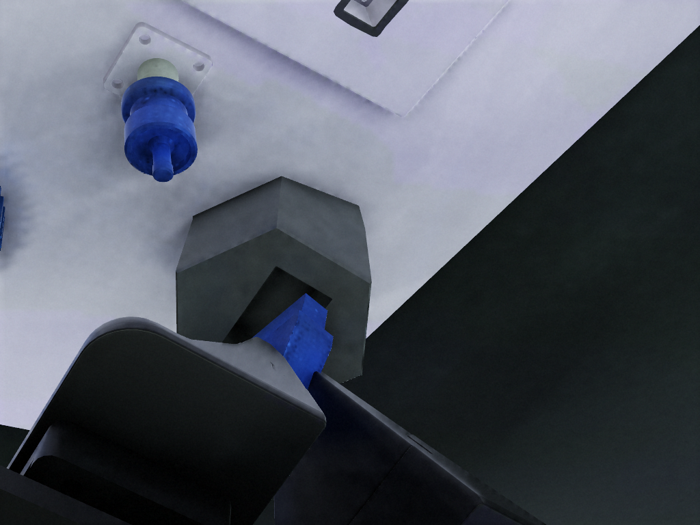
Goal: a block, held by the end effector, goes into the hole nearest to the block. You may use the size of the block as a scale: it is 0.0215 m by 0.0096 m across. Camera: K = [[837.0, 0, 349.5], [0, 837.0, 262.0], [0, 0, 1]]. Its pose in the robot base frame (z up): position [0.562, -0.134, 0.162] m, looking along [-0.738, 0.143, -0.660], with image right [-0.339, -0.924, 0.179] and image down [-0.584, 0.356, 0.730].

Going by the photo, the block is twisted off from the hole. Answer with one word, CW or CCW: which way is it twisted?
CW

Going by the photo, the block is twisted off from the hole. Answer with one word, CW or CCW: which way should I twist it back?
CCW

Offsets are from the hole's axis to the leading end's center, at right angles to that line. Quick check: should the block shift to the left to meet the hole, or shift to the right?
It should shift to the left.

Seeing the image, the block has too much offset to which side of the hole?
The right

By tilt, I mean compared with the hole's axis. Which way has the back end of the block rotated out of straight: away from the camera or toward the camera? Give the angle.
Away from the camera, 8°

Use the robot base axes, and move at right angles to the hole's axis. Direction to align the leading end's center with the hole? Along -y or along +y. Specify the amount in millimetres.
+y, 5.1 mm

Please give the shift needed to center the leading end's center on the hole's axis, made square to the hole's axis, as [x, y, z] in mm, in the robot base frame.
[-1.8, 5.1, 0.7]

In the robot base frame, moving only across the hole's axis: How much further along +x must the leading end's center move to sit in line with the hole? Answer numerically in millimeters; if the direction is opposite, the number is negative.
-1.8

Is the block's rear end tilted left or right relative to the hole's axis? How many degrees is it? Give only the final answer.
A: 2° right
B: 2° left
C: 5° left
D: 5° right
C

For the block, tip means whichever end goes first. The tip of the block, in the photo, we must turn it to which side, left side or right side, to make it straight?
left

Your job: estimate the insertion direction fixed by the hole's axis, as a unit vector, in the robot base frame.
[-0.38, 0.00, -0.92]

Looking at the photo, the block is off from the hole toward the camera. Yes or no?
Yes

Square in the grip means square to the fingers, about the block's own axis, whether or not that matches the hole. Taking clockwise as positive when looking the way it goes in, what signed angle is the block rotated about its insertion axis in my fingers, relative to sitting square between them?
10°

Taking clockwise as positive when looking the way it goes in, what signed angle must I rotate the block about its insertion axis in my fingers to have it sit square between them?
-10°

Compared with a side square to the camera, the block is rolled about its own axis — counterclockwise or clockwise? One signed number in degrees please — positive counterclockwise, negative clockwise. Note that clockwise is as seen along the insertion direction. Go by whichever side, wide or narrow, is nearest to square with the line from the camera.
-32

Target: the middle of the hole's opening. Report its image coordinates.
(272, 326)

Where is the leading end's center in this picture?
(288, 325)

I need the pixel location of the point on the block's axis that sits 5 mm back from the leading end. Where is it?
(285, 339)

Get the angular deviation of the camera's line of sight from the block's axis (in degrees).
39°

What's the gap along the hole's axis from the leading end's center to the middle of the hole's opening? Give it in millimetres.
5.9 mm

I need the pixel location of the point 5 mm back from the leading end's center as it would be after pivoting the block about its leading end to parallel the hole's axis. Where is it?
(287, 337)

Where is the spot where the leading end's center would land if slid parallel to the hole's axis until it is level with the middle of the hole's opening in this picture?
(289, 311)
